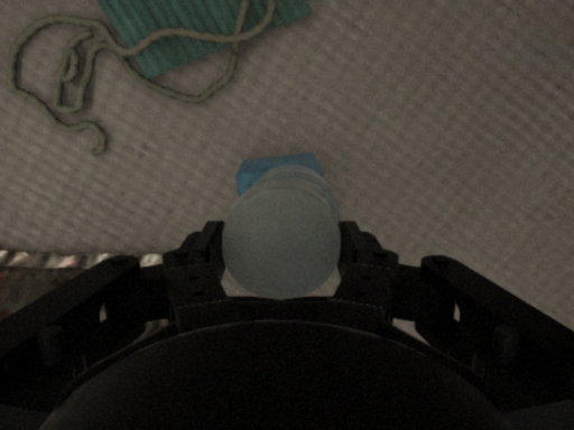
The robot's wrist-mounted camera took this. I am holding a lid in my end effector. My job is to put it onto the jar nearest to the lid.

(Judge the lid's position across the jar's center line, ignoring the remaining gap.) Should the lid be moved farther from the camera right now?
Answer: Yes
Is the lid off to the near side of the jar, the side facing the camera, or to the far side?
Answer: near
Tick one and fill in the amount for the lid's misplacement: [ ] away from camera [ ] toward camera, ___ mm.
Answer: Toward camera, 2.5 mm
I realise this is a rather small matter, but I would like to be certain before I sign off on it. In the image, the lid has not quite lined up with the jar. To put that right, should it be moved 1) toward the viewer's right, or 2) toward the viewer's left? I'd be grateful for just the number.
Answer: 1
